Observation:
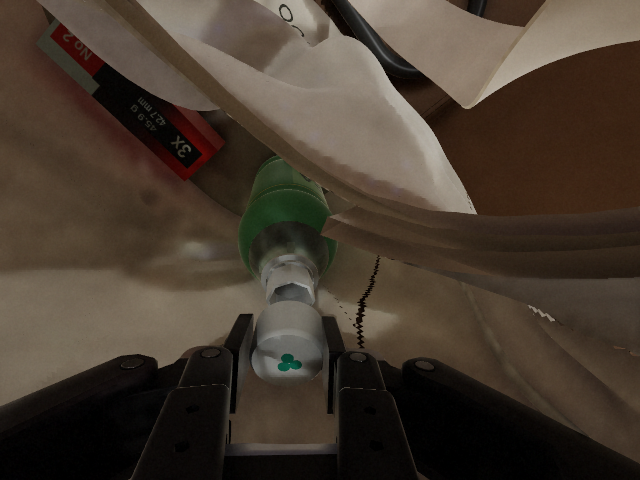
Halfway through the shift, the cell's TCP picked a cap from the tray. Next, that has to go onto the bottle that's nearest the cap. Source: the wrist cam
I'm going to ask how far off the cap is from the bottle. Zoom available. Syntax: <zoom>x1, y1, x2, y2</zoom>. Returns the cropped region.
<zoom>210, 250, 350, 390</zoom>
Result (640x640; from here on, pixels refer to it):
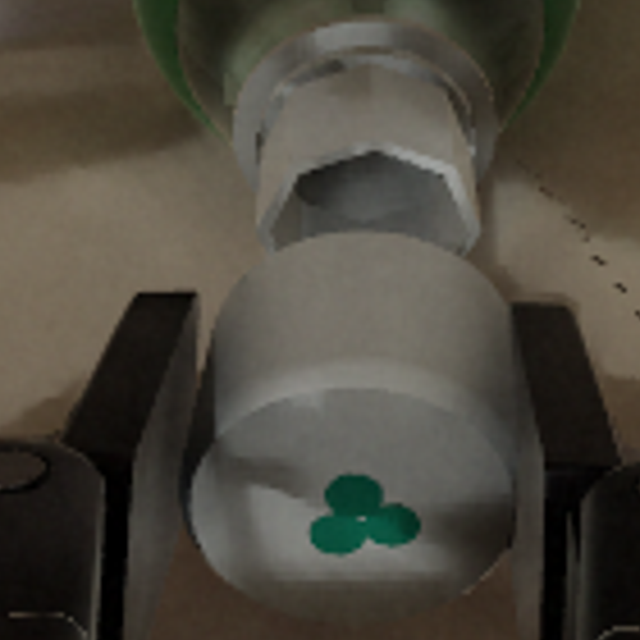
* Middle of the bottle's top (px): [369, 232]
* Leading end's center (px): [365, 356]
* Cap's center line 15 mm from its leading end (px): [356, 475]
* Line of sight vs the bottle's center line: 39 deg
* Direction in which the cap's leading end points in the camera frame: [-0.03, -0.42, 0.90]
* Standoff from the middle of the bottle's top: 19 mm
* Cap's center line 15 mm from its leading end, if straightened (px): [367, 480]
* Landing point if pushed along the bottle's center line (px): [363, 230]

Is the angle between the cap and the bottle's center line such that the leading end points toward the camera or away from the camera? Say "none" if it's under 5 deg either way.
none

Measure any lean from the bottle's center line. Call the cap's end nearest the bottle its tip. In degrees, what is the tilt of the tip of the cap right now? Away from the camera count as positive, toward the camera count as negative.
+2°

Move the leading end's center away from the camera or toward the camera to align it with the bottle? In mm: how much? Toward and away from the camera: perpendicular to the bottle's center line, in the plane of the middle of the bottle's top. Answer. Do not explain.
0 mm

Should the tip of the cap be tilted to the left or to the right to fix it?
The tip should be tilted to the left.

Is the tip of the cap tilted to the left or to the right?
The tip is tilted to the right.
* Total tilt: 4 deg
